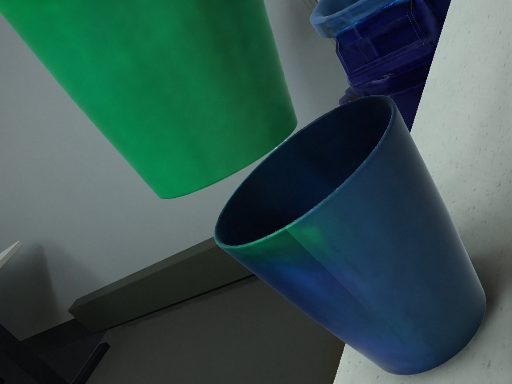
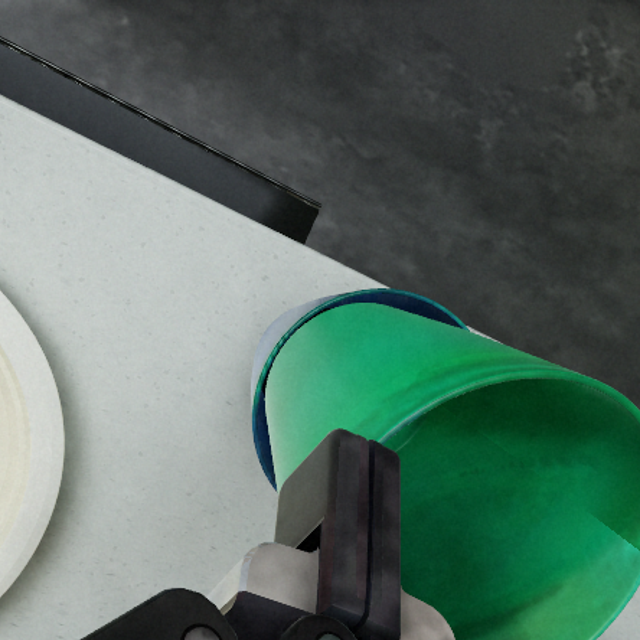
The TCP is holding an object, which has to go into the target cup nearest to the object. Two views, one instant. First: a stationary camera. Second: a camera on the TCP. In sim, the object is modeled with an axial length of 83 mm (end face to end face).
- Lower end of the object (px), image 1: (227, 157)
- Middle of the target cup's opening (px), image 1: (298, 167)
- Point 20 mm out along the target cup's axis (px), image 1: (263, 124)
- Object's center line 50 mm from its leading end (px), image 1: (149, 15)
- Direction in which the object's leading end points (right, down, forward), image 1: [0.46, 0.85, 0.27]
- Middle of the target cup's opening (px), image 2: (377, 415)
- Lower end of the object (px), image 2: (353, 389)
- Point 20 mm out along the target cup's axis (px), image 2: (398, 432)
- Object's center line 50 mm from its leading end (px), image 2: (426, 476)
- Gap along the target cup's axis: 2.17 cm
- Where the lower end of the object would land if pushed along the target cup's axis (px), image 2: (333, 374)
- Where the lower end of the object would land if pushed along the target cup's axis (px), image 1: (268, 205)
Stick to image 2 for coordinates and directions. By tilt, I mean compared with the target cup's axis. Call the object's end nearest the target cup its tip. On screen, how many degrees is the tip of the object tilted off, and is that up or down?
11°, up
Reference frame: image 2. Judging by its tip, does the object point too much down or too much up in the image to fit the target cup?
up
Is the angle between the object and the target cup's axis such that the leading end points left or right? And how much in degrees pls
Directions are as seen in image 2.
Left, 4°
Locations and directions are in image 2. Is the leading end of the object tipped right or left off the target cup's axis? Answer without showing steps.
Left
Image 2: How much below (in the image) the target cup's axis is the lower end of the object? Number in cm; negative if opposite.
-1.37
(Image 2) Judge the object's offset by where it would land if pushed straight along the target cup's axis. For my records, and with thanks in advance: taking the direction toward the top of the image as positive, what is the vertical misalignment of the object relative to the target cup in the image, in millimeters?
+13.7 mm
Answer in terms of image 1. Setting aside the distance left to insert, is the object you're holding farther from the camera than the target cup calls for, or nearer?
Nearer
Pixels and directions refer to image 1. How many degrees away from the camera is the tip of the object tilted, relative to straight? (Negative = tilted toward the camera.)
-2°
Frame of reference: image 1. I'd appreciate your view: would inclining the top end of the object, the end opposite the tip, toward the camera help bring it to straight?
Yes
